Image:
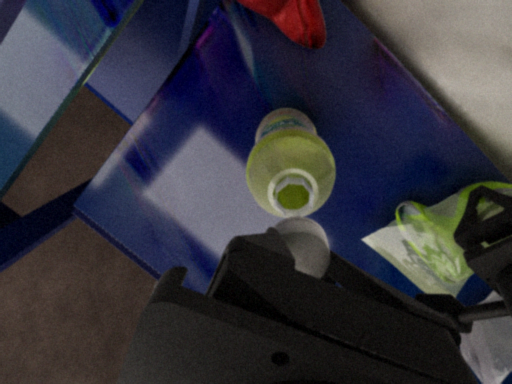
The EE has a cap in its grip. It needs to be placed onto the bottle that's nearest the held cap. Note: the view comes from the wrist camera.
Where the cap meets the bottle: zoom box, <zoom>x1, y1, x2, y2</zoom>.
<zoom>230, 150, 360, 280</zoom>
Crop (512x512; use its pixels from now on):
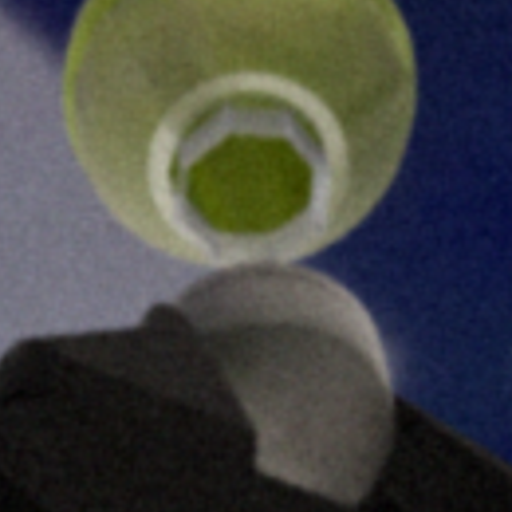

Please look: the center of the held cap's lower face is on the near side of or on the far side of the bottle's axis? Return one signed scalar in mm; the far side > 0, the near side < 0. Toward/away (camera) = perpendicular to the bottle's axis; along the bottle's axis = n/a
11.5

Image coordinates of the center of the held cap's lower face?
x=263, y=367

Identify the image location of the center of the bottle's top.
x=251, y=198

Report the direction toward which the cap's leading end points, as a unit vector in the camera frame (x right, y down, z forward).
[0.06, -0.37, 0.93]

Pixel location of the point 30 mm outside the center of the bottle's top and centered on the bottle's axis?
x=258, y=275

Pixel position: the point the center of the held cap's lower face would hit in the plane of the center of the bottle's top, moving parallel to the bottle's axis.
x=254, y=269

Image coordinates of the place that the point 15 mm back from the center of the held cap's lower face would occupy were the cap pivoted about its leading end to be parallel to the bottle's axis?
x=268, y=422

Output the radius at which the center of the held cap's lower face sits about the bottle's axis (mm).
11.5 mm
